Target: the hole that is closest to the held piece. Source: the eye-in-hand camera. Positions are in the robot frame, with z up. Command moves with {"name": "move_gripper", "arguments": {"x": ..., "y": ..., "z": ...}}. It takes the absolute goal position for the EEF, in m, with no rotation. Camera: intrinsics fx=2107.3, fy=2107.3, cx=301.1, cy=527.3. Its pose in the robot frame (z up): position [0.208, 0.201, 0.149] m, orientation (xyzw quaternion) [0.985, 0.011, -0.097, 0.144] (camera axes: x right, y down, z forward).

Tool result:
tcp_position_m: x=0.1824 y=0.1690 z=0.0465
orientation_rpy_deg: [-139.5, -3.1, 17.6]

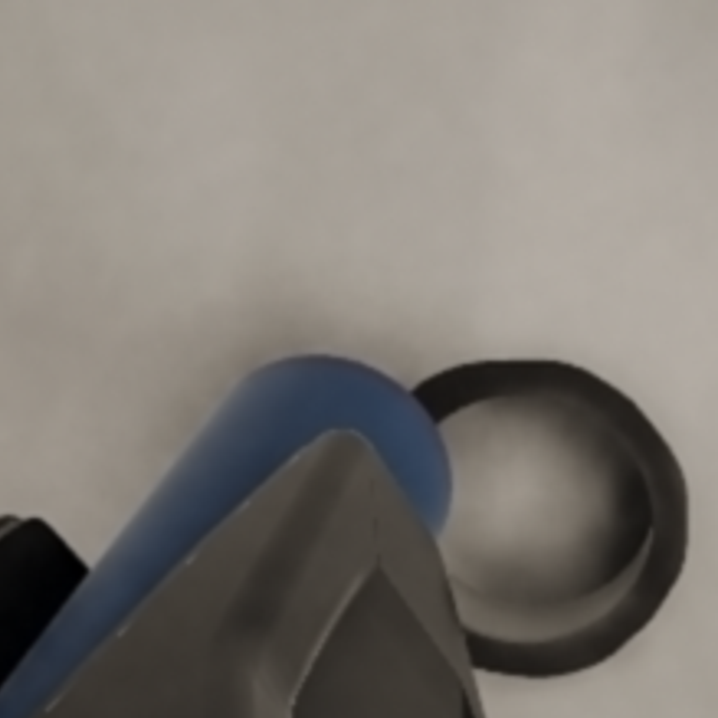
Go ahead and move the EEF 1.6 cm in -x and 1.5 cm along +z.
{"name": "move_gripper", "arguments": {"x": 0.1664, "y": 0.1690, "z": 0.0615}}

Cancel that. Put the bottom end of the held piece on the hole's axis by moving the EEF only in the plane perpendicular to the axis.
{"name": "move_gripper", "arguments": {"x": 0.1937, "y": 0.1637, "z": 0.0465}}
